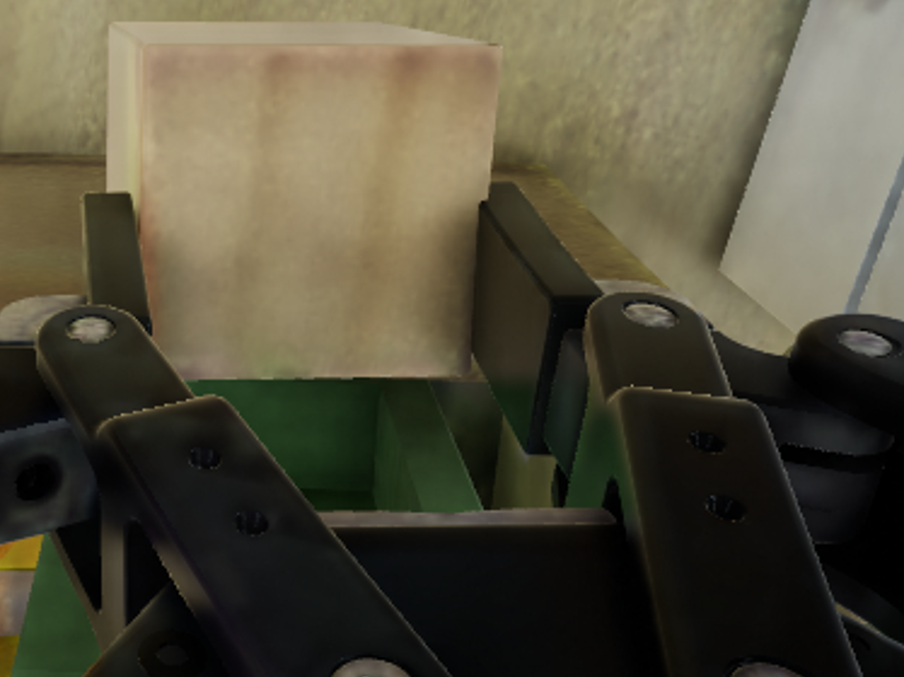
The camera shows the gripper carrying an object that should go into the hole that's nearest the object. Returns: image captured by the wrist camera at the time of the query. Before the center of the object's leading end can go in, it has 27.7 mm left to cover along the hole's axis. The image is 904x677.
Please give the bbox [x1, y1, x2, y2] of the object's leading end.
[105, 279, 472, 382]
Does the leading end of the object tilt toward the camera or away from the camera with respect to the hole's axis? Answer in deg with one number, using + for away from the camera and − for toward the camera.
-5
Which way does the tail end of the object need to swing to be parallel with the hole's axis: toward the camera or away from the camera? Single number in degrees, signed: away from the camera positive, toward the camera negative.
-5
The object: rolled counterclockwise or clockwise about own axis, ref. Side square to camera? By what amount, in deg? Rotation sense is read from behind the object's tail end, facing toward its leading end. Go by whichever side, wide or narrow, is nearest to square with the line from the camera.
13 degrees counterclockwise
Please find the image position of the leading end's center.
(266, 323)
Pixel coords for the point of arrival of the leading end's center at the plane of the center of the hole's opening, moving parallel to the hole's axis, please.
(259, 476)
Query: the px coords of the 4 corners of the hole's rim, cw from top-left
(132, 376), (380, 384), (429, 530), (113, 517)
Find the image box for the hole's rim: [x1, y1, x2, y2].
[113, 376, 429, 530]
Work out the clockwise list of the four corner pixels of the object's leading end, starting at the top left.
(105, 282), (364, 279), (472, 377), (136, 382)
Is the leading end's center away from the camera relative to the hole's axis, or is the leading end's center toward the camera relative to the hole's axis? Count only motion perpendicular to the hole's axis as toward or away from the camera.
toward
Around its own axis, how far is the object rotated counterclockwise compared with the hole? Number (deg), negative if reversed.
+9
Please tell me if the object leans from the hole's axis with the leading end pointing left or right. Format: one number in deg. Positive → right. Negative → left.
0
